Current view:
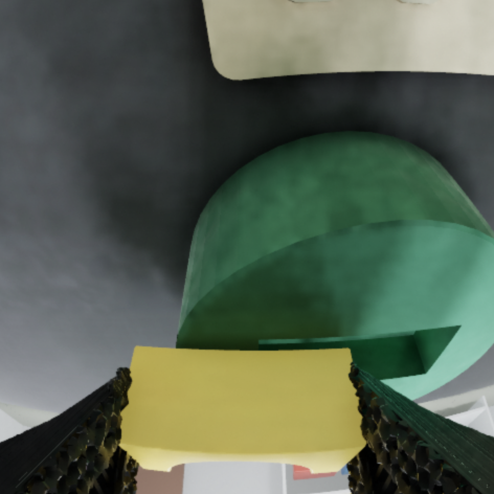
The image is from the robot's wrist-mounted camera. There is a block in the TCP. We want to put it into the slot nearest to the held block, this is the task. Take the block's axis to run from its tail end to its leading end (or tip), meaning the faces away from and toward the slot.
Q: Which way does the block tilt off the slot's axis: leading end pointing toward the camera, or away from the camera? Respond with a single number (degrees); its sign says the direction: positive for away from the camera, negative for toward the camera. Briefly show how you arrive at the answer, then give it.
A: If it were straight, the block would be seen about 63° from end-on
It's seen about 62° from end-on
Its tail end leans 63 - 62 = 1° toward the camera, so its leading end points away from the camera
Answer: 1
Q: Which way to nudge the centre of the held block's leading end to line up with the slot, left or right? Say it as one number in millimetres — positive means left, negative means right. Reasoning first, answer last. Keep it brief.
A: Leading end at [242, 372], slot at [357, 361]
Gap along the axis ≈ 0.5 mm
Pushed straight in, it lands at [242, 371]
Its miss has a component of 116.6 px left
Scale that way ≈ 3.41 px/mm
Offset = 116.6 / 3.41 = 34.2 mm
Answer: -34.2
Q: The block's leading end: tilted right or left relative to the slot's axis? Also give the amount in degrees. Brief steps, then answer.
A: Leading end at [242, 372]
20 mm back along its center line: [241, 436]
If it were straight, that would be at [241, 436]
The difference has a component of 0.6 px left
At about 3.73 px/mm, that's 0.6 / 3.73 = 0.2 mm
Its tail end leans asin(0.2 / 20) = 1° that way, so its leading end points right
Answer: 1° right
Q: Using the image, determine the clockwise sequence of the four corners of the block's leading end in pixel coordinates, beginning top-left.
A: [135, 344], [349, 346], [329, 389], [154, 387]
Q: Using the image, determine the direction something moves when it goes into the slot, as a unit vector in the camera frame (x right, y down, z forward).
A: [0.01, -0.63, 0.78]
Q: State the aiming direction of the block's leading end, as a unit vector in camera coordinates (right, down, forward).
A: [0.02, -0.63, 0.78]
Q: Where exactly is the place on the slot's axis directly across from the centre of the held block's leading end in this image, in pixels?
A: [357, 363]
